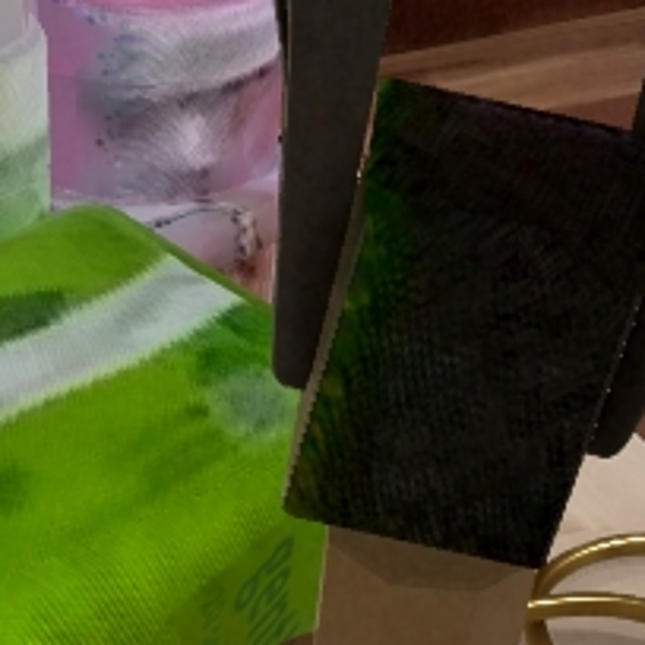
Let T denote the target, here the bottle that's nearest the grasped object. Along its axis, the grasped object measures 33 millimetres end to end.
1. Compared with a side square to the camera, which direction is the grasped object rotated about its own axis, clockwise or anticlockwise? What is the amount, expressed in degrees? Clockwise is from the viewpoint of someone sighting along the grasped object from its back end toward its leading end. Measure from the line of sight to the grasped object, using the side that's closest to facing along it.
anticlockwise, 7.5°
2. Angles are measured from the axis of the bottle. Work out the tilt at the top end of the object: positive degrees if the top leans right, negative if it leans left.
+7.2°
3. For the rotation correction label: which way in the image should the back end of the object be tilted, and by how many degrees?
Left, 7.2°
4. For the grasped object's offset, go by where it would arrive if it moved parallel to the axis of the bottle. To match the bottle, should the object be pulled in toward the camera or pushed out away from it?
Pulled in
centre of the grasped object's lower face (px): [419, 456]
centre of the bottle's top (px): [432, 524]
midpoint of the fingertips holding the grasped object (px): [437, 422]
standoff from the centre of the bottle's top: 3.7 mm
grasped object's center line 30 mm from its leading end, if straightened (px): [462, 188]
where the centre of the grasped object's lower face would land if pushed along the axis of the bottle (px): [414, 484]
